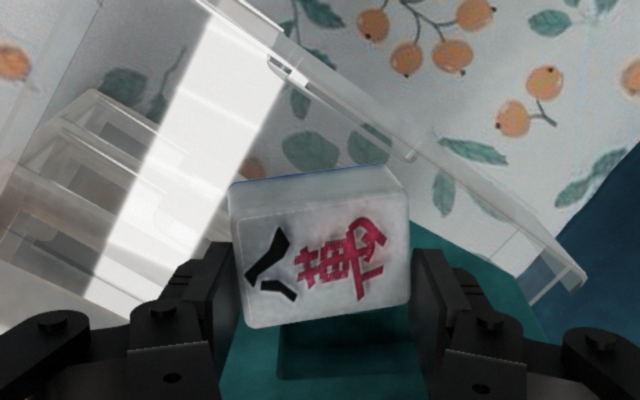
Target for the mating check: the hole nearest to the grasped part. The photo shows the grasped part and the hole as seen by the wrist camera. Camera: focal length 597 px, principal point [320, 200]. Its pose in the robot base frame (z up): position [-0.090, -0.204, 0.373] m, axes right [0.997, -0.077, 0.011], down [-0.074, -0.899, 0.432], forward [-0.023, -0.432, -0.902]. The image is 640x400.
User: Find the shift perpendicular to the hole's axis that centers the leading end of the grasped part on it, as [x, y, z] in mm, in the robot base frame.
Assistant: [10.4, 0.0, 3.5]

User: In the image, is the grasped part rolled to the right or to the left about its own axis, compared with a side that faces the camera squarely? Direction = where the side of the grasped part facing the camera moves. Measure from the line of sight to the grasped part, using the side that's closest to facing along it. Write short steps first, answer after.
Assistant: Across its leading end, its midline runs from [245, 310] to [399, 285]
Square to the camera, that would run from [245, 304] to [402, 290]
So it's rolled about 7° to the right
=> Right

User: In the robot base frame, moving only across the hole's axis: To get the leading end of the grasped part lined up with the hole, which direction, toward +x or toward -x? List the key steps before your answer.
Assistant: Move to the right ≈ 10.4 mm, along [1.00, 0.00, 0.00]
Move further from the camera ≈ -3.5 mm, along [0.00, 0.00, -1.00]
x: 10.4 × 1.0 + -3.5 × 0.0 = 10.4 mm
=> +x

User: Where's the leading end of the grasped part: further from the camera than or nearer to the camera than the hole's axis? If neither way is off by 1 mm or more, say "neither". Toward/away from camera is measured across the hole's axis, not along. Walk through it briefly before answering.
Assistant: Leading end at [323, 297], hole at [365, 342]
Gap along the axis ≈ 13.2 mm
Pushed straight in, it lands at [327, 336]
Its miss has a component of 8.0 px further from the camera
Scale that way ≈ 2.31 px/mm
Offset = 8.0 / 2.31 = 3.5 mm
=> Further

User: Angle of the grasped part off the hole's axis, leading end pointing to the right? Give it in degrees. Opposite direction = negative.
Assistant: 0

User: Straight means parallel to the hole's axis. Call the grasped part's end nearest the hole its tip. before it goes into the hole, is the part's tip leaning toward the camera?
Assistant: yes

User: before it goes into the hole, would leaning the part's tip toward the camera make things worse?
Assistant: yes

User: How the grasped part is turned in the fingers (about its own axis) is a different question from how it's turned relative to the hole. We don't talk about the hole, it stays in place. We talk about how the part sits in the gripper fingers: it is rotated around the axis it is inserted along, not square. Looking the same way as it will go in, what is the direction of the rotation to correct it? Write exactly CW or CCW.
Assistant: CW

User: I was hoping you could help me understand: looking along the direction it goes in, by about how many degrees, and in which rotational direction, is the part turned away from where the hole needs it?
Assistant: 9° counterclockwise

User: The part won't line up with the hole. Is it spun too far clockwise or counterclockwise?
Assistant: It's spun 9° too far counterclockwise.

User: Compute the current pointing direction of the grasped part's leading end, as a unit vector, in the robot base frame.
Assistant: [0.00, -1.00, 0.04]

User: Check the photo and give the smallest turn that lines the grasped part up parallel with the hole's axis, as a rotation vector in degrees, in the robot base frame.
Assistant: [2, 0, 0]

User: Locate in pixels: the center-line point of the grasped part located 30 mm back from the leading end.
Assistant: [314, 196]

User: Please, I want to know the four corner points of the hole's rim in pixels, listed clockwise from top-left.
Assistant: [280, 318], [444, 308], [463, 369], [275, 380]

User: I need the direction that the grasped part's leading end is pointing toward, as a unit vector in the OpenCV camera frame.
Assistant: [0.08, 0.92, 0.39]

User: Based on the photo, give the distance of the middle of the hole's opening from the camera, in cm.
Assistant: 17.0 cm

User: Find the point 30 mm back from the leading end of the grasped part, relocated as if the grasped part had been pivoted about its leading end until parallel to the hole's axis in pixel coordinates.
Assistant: [315, 198]
